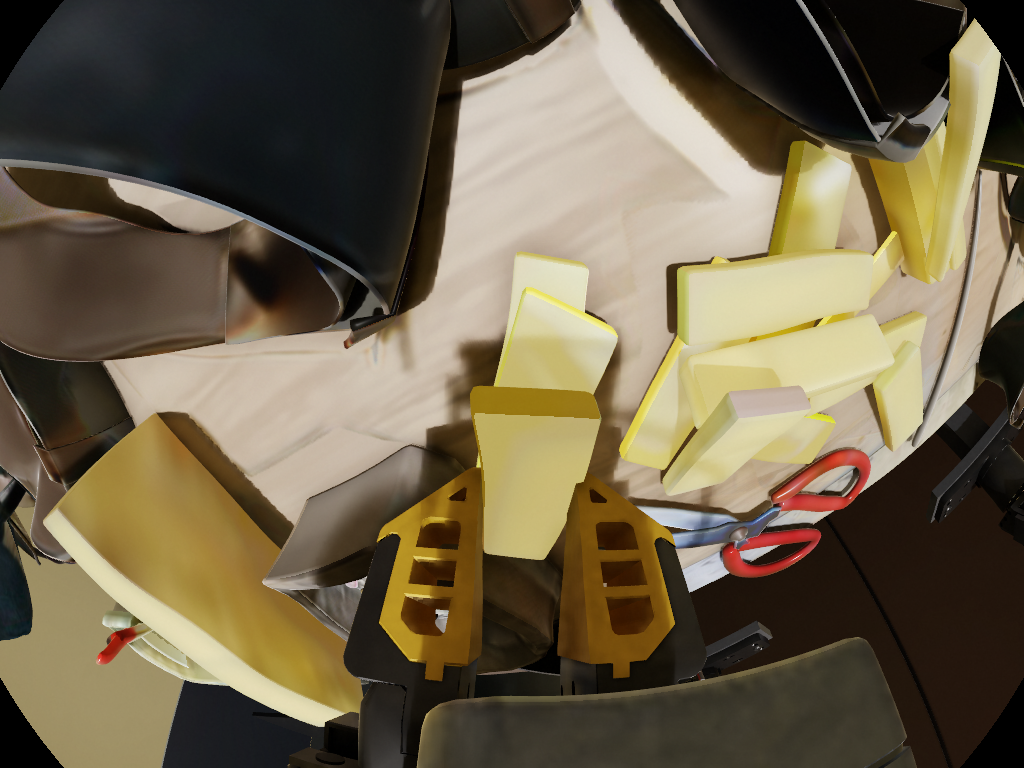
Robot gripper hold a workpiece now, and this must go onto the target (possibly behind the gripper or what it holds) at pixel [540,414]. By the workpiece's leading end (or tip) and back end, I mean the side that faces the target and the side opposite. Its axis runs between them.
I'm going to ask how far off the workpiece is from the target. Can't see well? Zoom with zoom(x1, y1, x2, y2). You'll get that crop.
zoom(330, 230, 810, 710)
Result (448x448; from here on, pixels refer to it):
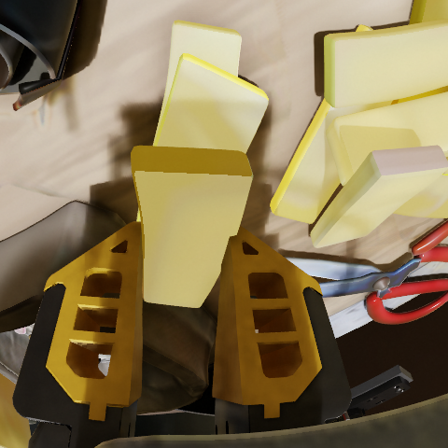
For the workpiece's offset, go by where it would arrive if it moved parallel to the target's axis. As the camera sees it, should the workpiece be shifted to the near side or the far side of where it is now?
the near side
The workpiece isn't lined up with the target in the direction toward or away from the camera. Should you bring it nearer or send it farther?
Nearer
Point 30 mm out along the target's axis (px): (208, 233)
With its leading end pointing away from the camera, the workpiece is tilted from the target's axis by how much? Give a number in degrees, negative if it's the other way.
-13
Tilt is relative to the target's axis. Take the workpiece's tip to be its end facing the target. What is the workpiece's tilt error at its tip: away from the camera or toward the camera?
The tip is off by 13° toward the camera.
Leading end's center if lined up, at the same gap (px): (200, 193)
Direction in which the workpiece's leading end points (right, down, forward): [0.01, -0.72, 0.70]
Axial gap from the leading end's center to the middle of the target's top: 11.8 mm
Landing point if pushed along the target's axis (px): (179, 216)
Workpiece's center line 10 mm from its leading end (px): (182, 263)
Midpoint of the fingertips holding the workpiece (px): (184, 226)
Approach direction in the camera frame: [-0.06, -0.54, 0.84]
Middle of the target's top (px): (196, 172)
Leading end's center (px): (181, 238)
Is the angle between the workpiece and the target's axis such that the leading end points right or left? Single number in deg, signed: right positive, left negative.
6
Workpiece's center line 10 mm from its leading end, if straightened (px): (184, 259)
